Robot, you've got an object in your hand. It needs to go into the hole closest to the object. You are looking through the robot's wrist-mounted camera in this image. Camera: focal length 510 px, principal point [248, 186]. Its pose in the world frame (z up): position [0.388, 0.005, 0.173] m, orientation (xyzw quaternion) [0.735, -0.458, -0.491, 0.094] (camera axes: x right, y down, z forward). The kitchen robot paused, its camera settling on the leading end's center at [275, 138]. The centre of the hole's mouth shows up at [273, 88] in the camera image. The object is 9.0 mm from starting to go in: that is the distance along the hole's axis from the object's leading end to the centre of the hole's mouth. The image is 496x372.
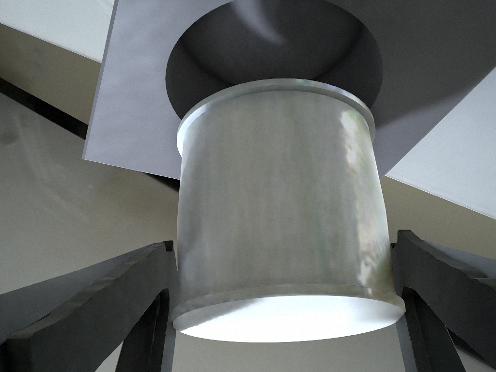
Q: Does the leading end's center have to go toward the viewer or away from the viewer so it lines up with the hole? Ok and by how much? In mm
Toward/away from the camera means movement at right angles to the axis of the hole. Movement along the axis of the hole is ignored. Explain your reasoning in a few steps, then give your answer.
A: Leading end at [275, 138], hole at [273, 88]
Gap along the axis ≈ 9.0 mm
Pushed straight in, it lands at [273, 111]
Its miss has a component of 23.6 px away from the viewer
Scale that way ≈ 2.81 px/mm
Offset = 23.6 / 2.81 = 8.4 mm
Answer: 8.4 mm toward

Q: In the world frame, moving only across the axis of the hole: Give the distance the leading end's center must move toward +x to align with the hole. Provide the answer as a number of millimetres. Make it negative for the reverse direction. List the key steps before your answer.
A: Move to the right ≈ 0.4 mm, along [0.18, -0.75, -0.64]
Move away from the viewer ≈ -8.4 mm, along [-0.98, -0.13, -0.12]
x: 0.4 × 0.18 + -8.4 × -0.98 = 8.3 mm
Answer: +8.3

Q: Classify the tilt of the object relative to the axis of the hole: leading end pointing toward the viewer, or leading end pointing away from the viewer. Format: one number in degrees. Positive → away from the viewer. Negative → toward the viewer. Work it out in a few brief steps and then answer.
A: Leading end at [275, 138]
30 mm back along its center line: [282, 253]
If it were straight, that would be at [281, 244]
The difference has a component of 10.4 px away from the viewer
At about 2.16 px/mm, that's 10.4 / 2.16 = 4.8 mm
Its rear end leans asin(4.8 / 30) = 9° that way, so its leading end points toward the viewer
Answer: -9

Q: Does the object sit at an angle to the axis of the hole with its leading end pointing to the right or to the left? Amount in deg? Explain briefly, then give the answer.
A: Leading end at [275, 138]
30 mm back along its center line: [282, 253]
If it were straight, that would be at [281, 244]
The difference has a component of 0.6 px to the right
At about 4.56 px/mm, that's 0.6 / 4.56 = 0.1 mm
Its rear end leans asin(0.1 / 30) = 0° that way
Answer: 0 degrees

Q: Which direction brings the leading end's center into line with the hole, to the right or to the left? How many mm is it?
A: 0.4 mm right

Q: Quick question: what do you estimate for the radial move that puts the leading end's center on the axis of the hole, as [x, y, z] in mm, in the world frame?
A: [8.3, 0.8, 0.8]

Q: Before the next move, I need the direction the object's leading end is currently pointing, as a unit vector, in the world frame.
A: [0.16, 0.67, -0.73]

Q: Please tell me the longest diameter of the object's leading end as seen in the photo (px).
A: 197

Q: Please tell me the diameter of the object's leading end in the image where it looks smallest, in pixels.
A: 104

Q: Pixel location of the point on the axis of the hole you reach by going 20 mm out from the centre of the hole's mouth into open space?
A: [277, 151]

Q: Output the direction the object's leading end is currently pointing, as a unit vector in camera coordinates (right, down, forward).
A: [-0.03, -0.90, 0.44]
